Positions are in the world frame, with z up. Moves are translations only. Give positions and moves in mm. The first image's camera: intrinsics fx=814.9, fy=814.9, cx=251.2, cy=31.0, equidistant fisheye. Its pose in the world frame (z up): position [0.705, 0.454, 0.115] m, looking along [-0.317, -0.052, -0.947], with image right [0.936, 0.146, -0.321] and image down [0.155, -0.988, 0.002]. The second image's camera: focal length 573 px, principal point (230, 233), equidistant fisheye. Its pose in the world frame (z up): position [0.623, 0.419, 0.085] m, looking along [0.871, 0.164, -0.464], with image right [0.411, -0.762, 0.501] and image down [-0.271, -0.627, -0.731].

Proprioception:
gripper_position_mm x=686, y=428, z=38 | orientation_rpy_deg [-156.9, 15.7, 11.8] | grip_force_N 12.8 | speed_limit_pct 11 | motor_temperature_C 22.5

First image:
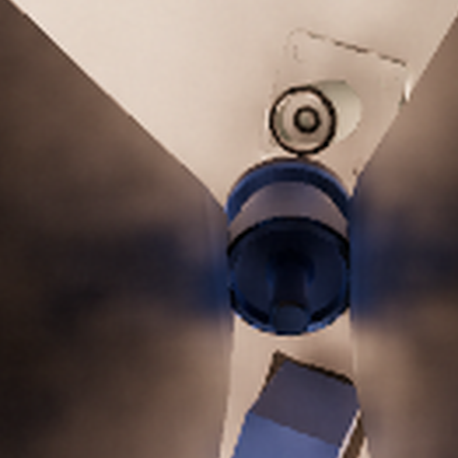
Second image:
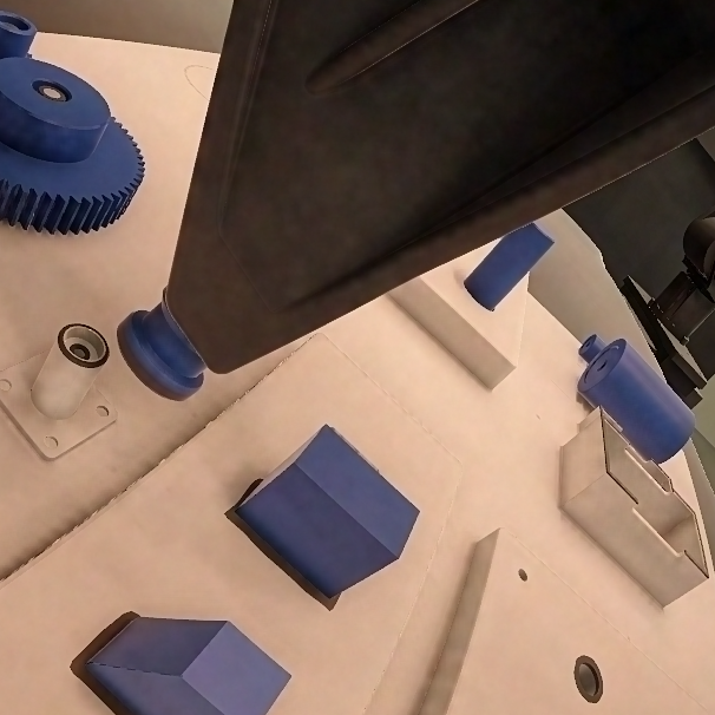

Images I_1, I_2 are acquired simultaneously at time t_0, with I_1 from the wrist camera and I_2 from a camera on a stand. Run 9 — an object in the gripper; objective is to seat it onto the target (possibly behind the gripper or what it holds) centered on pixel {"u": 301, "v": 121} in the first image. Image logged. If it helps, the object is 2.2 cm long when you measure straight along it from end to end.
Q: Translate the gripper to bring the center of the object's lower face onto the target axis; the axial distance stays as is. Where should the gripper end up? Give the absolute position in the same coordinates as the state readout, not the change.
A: x=684, y=438, z=38
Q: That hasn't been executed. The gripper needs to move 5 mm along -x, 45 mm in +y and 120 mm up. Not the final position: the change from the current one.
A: x=-5, y=45, z=120
